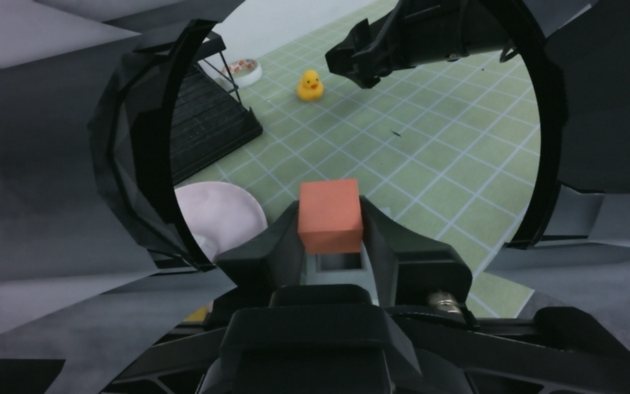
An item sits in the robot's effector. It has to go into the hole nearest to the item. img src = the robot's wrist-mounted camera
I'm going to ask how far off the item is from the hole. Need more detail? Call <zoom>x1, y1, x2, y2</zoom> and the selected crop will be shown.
<zoom>270, 190, 390, 310</zoom>
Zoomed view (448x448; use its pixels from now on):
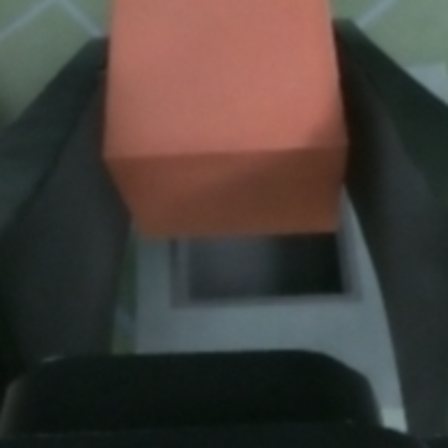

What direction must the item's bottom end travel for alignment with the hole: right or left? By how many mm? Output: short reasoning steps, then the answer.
Leading end at [233, 147], hole at [258, 213]
Gap along the axis ≈ 27.6 mm
Pushed straight in, it lands at [241, 198]
Its miss has a component of 14.6 px left
Scale that way ≈ 4.52 px/mm
Offset = 14.6 / 4.52 = 3.2 mm
Final answer: Right, 3.2 mm

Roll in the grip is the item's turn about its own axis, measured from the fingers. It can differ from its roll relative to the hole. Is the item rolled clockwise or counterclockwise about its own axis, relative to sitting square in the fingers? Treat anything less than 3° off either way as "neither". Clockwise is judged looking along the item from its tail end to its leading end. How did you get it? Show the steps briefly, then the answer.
Across its leading end, its midline runs from [143, 152] to [326, 143]
Square in the fingers, that would run from [143, 152] to [326, 142]
So it's rolled about 0°
Final answer: neither

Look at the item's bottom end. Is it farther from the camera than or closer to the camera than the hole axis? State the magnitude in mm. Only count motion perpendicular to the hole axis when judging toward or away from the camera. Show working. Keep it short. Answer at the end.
Leading end at [233, 147], hole at [258, 213]
Gap along the axis ≈ 27.6 mm
Pushed straight in, it lands at [241, 198]
Its miss has a component of 16.8 px farther from the camera
Scale that way ≈ 4.38 px/mm
Offset = 16.8 / 4.38 = 3.8 mm
Final answer: Farther, 3.8 mm

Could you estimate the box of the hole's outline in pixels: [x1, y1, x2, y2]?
[176, 133, 353, 300]

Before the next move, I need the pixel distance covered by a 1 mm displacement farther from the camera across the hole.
4.4

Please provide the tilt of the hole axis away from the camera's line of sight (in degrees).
19°

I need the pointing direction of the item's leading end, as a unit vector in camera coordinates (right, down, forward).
[0.14, 0.57, 0.81]

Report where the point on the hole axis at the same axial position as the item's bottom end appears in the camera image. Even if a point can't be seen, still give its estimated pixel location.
[253, 164]
